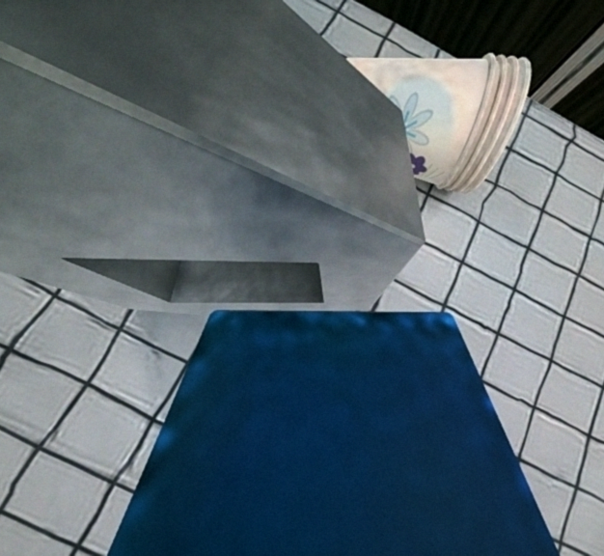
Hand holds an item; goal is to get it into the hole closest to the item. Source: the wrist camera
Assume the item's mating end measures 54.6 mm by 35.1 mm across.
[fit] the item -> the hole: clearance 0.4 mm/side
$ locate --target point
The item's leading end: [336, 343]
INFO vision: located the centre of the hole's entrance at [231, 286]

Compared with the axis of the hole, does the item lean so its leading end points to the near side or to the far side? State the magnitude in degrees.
Far side, 21 deg
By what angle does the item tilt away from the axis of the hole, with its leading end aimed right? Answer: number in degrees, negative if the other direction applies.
4
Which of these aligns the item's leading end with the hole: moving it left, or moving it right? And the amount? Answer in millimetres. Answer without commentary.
Left, 30.6 mm
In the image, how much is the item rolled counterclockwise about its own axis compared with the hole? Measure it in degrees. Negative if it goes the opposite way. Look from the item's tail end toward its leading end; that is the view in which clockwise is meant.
-1
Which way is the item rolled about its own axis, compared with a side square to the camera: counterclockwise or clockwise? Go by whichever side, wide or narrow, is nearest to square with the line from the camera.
Clockwise
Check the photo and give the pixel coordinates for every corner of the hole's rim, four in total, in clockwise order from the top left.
[58, 257], [324, 262], [324, 302], [169, 302]
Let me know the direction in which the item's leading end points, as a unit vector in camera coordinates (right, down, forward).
[-0.06, -0.73, 0.68]
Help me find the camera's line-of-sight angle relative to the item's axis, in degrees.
64 deg
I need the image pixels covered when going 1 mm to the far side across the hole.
1.3
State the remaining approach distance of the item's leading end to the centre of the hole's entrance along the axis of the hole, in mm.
16.9 mm
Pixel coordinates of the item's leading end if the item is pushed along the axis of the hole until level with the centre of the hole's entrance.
[336, 286]
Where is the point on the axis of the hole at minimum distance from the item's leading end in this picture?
[220, 345]
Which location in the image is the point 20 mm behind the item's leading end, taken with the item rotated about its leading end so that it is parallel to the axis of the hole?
[337, 427]
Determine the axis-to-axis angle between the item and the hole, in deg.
21 deg
